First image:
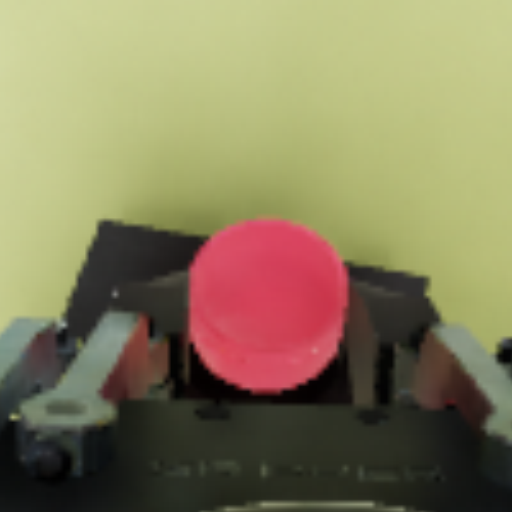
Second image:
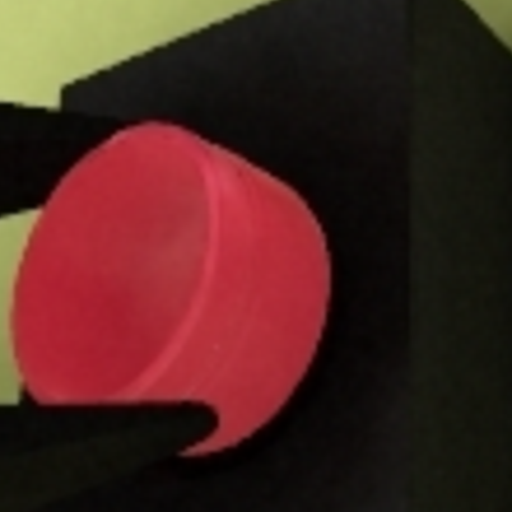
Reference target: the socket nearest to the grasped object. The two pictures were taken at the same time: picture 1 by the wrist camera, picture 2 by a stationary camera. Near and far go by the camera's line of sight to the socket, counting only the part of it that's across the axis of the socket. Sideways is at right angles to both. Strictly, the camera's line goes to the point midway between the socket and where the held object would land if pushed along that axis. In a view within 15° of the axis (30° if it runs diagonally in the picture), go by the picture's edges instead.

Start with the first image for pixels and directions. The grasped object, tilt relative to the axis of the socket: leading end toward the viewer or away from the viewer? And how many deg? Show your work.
Leading end at (265, 327)
10 mm back along its center line: (267, 303)
If it were straight, that would be at (266, 300)
The difference has a component of 3.6 px toward the viewer
At about 3.96 px/mm, that's 3.6 / 3.96 = 0.9 mm
Its back end leans asin(0.9 / 10) = 5° that way, so its leading end points away from the viewer
Final answer: Away, 5 degrees

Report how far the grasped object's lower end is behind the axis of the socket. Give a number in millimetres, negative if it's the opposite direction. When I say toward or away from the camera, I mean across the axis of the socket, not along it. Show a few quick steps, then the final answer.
The first image: leading end at (265, 327), socket at (261, 343)
The second image: leading end at (227, 318), socket at (212, 326)
Let g be the gap along the axis, d the offset away from the first image's camera, and s the offset to the right in the first image
s ≈ 0.8 mm
In the first image it looks 3.3 mm out along the axis: 0.56 g + 0.83 d = 3.3
In the second image it looks -1.0 mm out along the axis: 0.7 g - 0.52 d - 0.49 s = -1.0
Solving: g = 1.4 mm, d = 3.0 mm
Final answer: 3.0

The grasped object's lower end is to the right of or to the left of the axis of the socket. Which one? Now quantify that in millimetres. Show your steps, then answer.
Leading end at (265, 327), socket at (261, 343)
Gap along the axis ≈ 1.4 mm
Pushed straight in, it lands at (265, 331)
Its miss has a component of 3.6 px to the right
Scale that way ≈ 4.72 px/mm
Offset = 3.6 / 4.72 = 0.8 mm
Final answer: Right, 0.8 mm

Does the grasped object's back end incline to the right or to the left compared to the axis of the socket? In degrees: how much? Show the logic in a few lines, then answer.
Leading end at (265, 327)
10 mm back along its center line: (267, 303)
If it were straight, that would be at (266, 300)
The difference has a component of 0.6 px to the right
At about 4.9 px/mm, that's 0.6 / 4.9 = 0.1 mm
Its back end leans asin(0.1 / 10) = 1° that way, so its leading end points to the left
Final answer: Right, 1 degree
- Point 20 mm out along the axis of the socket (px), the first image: (263, 286)
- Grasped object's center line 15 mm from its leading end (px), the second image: (128, 275)
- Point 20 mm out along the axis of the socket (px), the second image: (91, 260)
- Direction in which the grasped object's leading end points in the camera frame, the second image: [0.70, 0.32, 0.64]
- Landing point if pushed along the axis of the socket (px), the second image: (234, 323)
